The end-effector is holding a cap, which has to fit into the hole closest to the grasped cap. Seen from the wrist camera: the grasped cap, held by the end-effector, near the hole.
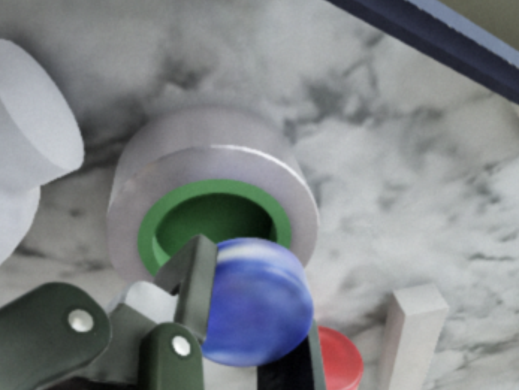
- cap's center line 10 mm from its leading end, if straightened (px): [249, 313]
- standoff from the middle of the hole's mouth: 19.7 mm
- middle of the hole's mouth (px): [216, 245]
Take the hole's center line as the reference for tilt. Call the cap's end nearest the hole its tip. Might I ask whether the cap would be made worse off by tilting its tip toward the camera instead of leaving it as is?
No
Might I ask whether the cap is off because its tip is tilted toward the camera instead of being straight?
No
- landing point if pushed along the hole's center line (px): [237, 249]
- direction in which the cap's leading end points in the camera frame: [-0.06, -0.56, 0.83]
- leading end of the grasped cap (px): [245, 289]
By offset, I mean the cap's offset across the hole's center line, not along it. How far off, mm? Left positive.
-7.0 mm
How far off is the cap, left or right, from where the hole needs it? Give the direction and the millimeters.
7.0 mm right
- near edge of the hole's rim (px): [206, 192]
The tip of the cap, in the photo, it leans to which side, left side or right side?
right
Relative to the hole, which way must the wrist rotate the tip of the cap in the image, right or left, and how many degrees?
Left, 3.9 degrees
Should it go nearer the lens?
Yes
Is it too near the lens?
No
